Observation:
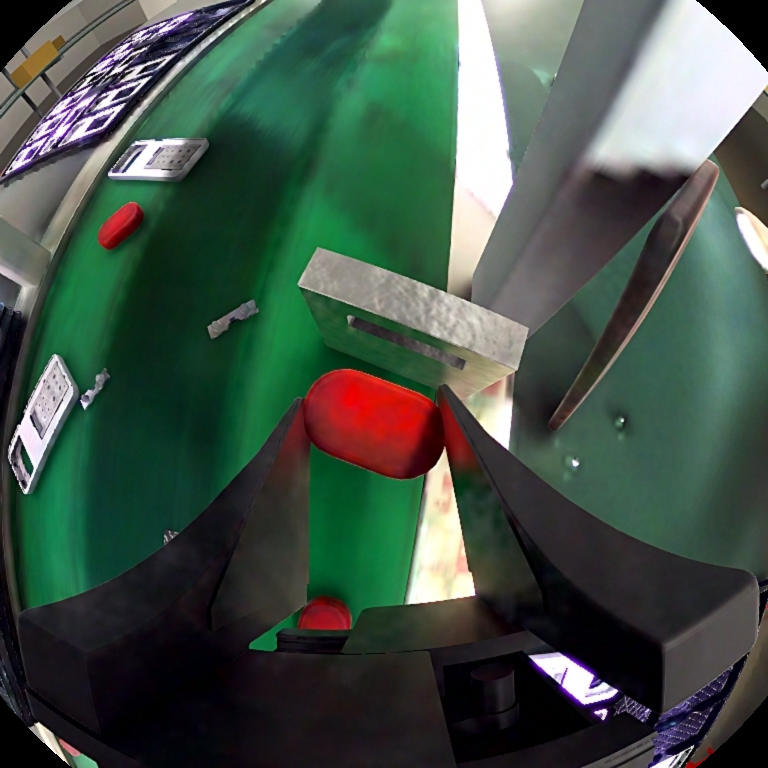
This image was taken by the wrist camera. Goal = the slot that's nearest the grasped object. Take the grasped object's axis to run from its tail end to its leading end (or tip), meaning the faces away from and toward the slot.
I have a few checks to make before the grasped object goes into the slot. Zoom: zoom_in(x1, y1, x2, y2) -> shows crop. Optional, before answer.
zoom_in(240, 240, 530, 530)
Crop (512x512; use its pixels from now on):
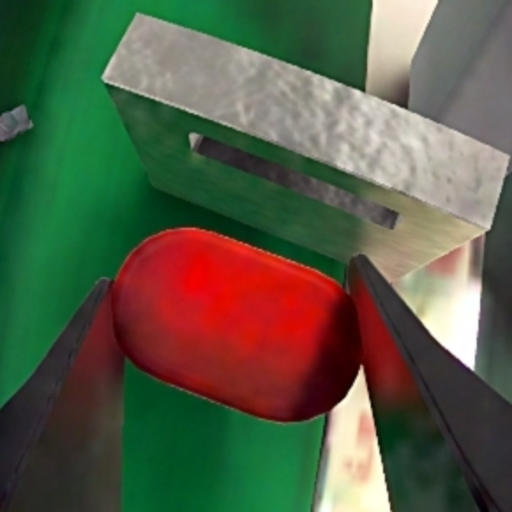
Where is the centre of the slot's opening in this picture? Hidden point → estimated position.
[294, 181]
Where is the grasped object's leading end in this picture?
[263, 254]
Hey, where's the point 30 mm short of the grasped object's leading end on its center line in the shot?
[215, 382]
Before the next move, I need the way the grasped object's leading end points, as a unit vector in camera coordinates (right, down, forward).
[0.35, -0.92, 0.17]
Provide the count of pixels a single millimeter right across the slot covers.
3.9
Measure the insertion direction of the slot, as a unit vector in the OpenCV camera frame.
[0.37, -0.91, 0.17]
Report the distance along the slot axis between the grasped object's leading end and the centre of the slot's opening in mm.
23.9 mm
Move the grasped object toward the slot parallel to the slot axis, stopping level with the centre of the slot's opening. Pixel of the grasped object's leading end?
[302, 159]
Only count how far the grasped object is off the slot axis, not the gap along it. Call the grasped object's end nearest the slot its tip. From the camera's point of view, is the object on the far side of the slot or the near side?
The near side
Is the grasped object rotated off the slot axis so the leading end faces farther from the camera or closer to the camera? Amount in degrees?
0°
